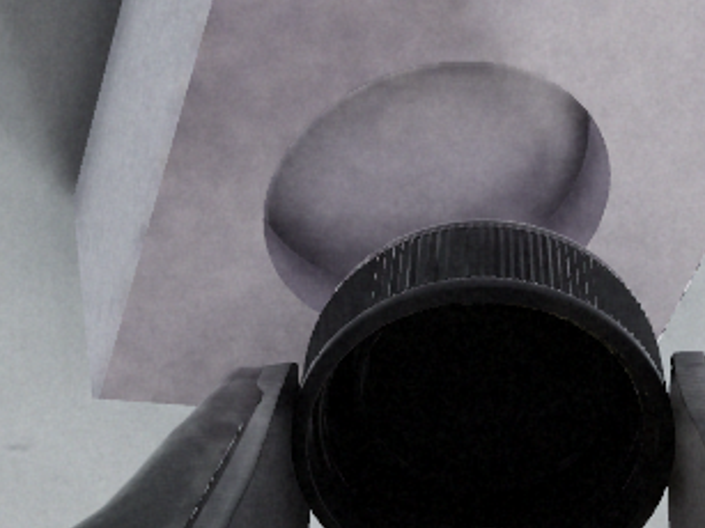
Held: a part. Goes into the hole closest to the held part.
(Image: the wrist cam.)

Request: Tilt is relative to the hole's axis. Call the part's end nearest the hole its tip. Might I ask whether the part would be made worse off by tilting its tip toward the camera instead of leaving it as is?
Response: No
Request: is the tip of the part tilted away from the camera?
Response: yes
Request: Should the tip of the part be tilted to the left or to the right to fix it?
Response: The tip should be tilted to the left.
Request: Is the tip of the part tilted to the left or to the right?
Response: The tip is tilted to the right.
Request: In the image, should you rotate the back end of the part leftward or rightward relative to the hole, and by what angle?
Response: Rightward, 10°
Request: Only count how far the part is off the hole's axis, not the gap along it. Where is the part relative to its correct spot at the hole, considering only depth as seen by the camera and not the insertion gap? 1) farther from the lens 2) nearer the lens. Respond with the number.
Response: 1
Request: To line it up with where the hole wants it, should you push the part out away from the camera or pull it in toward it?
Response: Pull in
